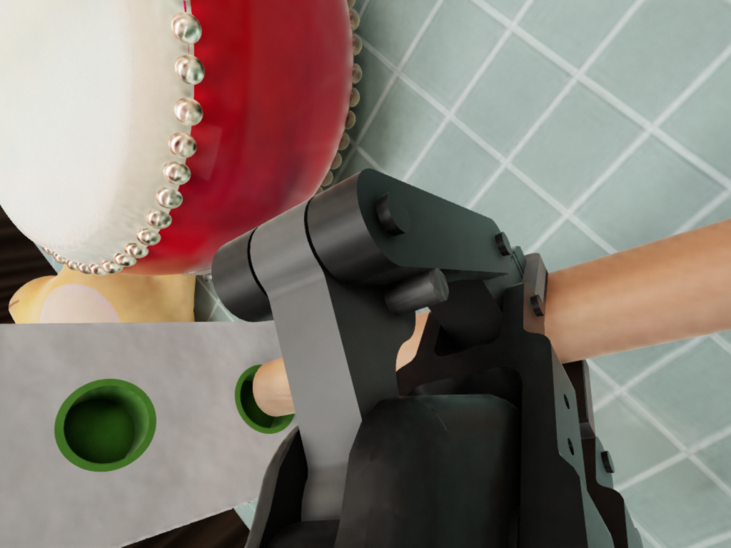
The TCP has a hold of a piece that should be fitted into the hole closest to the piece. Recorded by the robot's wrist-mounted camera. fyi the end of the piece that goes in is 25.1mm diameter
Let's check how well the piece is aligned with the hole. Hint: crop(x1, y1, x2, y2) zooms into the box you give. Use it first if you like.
crop(200, 280, 450, 530)
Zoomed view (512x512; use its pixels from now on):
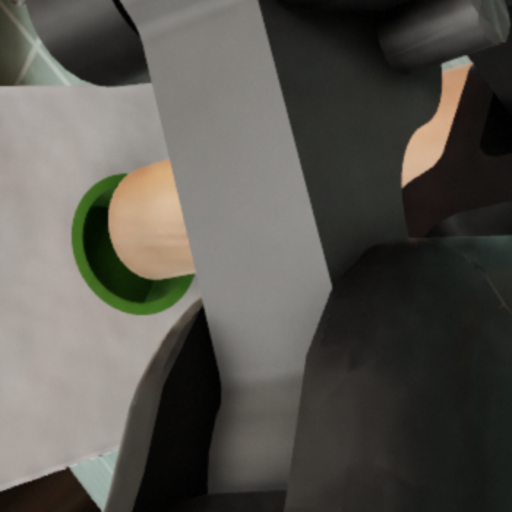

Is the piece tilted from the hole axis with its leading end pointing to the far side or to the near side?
near side

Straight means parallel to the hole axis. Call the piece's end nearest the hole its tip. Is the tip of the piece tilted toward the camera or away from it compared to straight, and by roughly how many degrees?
Toward the camera, 5°

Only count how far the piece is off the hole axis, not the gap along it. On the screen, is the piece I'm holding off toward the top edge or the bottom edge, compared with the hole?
top

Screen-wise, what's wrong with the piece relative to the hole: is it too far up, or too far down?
It's too far up on the screen.

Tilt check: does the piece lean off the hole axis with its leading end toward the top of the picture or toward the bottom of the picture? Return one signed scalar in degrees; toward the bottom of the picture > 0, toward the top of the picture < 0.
-12

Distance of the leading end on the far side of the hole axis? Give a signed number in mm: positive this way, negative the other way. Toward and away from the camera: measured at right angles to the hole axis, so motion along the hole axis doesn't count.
1

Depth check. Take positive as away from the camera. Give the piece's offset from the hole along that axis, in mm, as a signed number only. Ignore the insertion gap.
+1
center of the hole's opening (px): x=137, y=241
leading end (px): x=145, y=224
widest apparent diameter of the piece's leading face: 107 px
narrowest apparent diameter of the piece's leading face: 78 px
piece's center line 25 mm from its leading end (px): x=226, y=203
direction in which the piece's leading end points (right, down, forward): [-0.80, 0.31, 0.51]
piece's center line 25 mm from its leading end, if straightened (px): x=208, y=184
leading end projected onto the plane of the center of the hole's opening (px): x=135, y=230
